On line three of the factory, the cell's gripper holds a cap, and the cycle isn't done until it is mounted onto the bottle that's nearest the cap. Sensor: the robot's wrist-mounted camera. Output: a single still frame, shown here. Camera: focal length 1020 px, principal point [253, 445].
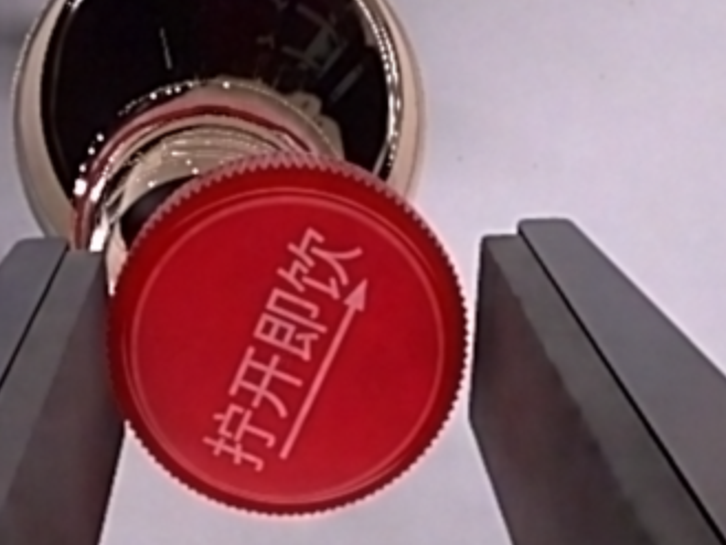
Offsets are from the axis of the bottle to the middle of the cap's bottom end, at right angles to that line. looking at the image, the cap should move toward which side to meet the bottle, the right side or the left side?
the left side
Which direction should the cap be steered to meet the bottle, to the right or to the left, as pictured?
It should be steered to the left.
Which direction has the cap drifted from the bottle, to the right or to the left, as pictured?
It has drifted to the right.
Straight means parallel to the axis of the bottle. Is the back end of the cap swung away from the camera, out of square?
No
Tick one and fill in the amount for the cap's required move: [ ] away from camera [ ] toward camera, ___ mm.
Away from camera, 0.8 mm
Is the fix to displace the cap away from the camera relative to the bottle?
Yes
